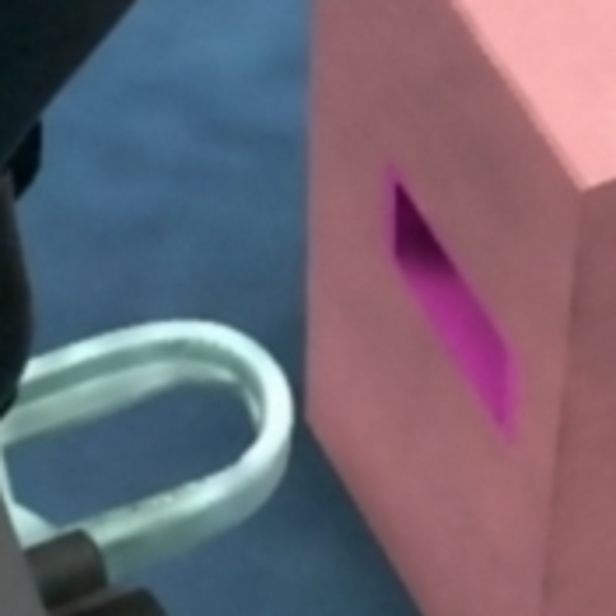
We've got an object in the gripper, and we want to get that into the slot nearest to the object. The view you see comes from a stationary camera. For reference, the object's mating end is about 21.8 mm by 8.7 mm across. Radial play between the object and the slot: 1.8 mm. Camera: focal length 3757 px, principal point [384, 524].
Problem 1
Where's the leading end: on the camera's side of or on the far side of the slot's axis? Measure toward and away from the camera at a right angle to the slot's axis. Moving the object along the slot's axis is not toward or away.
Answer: Camera's side

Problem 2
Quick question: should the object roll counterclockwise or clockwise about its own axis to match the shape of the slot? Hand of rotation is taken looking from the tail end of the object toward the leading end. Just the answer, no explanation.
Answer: Counterclockwise
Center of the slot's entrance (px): [449, 302]
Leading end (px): [282, 390]
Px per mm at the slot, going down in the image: 9.9
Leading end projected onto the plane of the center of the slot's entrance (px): [474, 321]
